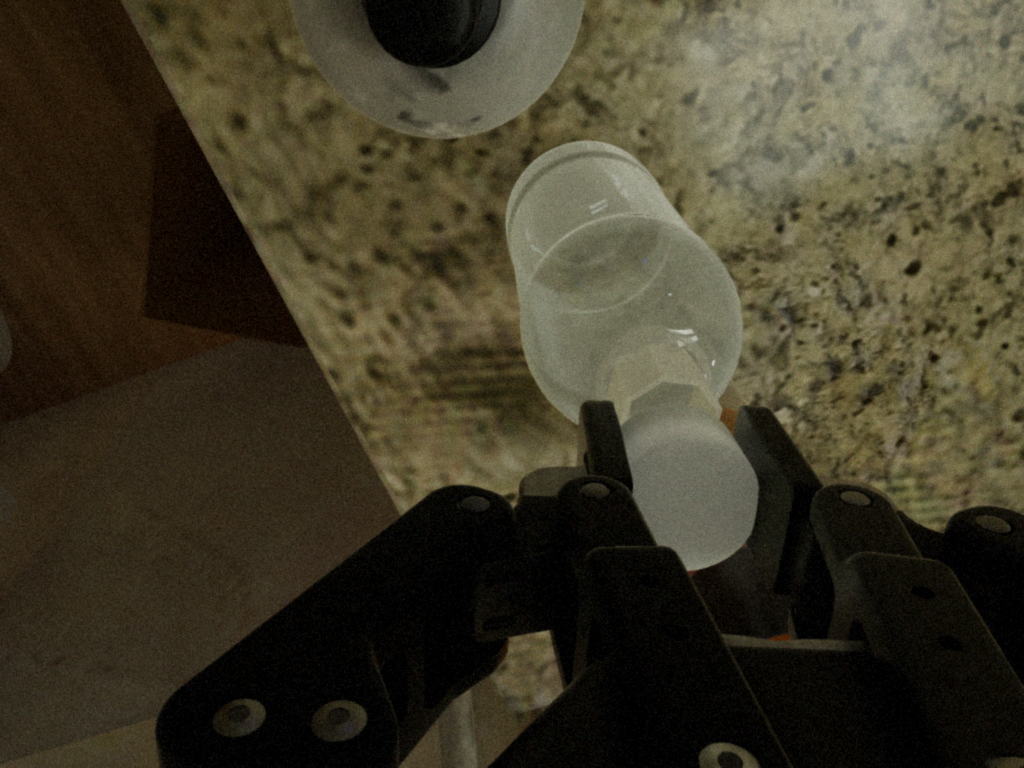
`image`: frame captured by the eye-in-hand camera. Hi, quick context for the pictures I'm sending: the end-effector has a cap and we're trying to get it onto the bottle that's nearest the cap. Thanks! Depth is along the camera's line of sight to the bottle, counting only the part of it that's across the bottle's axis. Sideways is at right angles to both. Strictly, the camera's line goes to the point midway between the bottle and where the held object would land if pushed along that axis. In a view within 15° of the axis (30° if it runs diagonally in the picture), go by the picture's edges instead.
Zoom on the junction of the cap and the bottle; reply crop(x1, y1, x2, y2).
crop(510, 320, 810, 620)
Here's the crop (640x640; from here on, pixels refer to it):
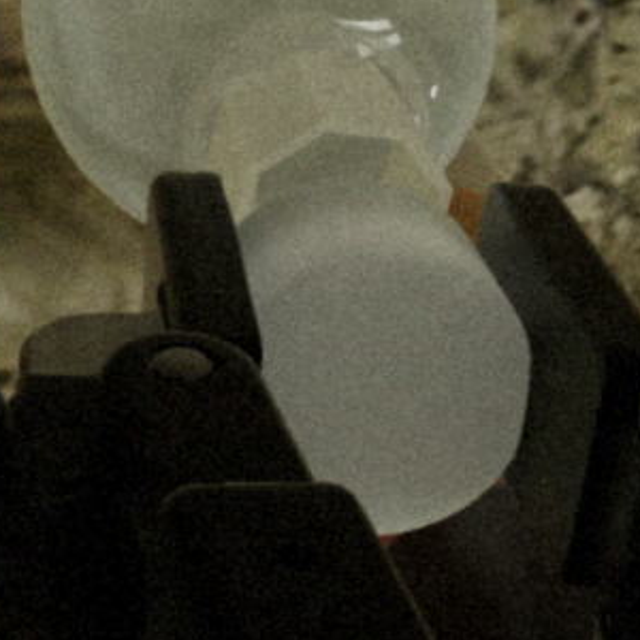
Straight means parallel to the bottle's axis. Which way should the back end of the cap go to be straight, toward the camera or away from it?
Away from the camera, by 12°.
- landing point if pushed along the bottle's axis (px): (314, 248)
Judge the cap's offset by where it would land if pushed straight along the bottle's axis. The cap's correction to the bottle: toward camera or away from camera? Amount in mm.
Toward camera, 2.4 mm.
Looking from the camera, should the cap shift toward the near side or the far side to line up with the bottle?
Near side
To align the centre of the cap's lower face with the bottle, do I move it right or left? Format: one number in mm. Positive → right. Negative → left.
3.7
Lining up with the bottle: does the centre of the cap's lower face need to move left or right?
right
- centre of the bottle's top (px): (341, 217)
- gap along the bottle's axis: 12.6 mm
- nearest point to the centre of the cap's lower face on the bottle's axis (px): (370, 284)
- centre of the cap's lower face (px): (341, 316)
